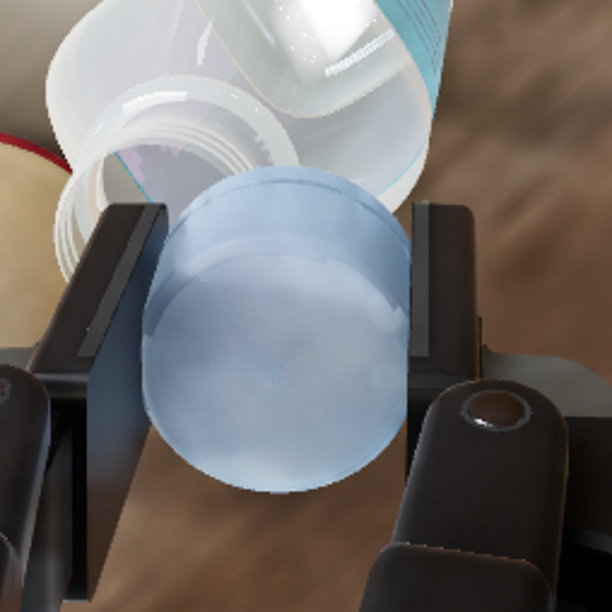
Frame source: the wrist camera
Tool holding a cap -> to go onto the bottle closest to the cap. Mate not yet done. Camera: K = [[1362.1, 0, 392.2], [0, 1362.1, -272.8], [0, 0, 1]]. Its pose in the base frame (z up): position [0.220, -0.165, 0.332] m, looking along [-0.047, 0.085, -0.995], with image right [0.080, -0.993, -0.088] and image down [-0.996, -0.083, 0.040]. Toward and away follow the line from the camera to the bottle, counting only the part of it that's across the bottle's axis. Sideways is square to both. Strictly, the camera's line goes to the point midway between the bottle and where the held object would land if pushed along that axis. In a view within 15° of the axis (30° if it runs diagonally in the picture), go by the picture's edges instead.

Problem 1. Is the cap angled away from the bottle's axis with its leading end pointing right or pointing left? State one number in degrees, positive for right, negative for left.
-7
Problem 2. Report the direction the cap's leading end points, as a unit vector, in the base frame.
[0.12, 0.08, -0.99]
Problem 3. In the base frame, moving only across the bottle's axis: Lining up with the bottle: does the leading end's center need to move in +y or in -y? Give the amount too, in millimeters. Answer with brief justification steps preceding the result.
Move right ≈ -16.7 mm, along [-0.37, -0.93, 0.00]
Move away from the camera ≈ 8.0 mm, along [-0.93, 0.37, 0.00]
y: -16.7 × -0.93 + 8.0 × 0.37 = 18.5 mm
So: +y, 18.5 mm
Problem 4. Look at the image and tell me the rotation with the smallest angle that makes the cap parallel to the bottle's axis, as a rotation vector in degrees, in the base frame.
[-5, 7, 0]
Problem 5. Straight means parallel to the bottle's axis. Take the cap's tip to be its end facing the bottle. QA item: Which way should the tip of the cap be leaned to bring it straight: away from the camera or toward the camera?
The tip should be leaned 5° away from the camera.
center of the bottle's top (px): (156, 241)
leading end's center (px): (288, 286)
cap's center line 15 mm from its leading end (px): (275, 367)
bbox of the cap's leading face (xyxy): [157, 163, 420, 405]
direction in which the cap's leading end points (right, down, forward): [0.02, -0.17, 0.99]
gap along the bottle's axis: 10.4 mm
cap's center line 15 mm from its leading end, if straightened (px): (265, 349)
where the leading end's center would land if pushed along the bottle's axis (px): (302, 248)
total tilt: 8°
